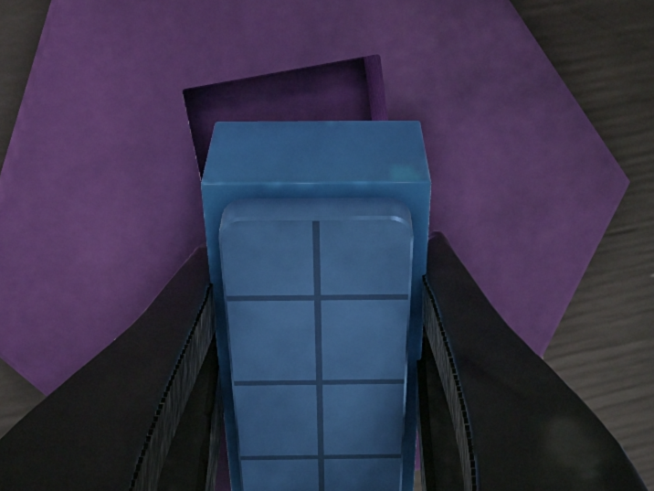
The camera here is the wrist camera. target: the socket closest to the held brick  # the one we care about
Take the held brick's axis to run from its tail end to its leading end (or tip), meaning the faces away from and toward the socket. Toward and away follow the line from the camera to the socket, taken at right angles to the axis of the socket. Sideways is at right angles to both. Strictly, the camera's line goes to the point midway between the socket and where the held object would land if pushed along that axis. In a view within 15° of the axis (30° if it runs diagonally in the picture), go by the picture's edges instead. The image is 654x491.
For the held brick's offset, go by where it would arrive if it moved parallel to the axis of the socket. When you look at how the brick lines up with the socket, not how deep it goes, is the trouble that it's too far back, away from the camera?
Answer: Yes

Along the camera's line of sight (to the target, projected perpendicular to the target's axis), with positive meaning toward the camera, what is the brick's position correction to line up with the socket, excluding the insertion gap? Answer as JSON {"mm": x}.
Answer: {"mm": 3.0}

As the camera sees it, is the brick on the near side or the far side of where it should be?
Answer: the far side

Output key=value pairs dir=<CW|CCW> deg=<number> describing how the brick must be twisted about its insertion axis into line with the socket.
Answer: dir=CCW deg=7

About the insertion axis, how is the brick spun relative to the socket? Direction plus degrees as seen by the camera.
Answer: CW 7°

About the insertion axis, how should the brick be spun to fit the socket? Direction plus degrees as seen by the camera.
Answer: CCW 7°

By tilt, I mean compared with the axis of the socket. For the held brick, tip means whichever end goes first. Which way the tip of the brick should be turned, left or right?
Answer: It should be turned to the left.

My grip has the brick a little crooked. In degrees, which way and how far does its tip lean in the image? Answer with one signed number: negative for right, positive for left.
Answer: -14°

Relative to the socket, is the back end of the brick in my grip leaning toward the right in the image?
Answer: No

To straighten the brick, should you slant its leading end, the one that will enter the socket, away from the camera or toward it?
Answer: away

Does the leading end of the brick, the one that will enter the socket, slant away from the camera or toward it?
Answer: toward

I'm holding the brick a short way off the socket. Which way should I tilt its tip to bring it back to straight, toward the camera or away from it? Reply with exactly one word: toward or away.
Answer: away
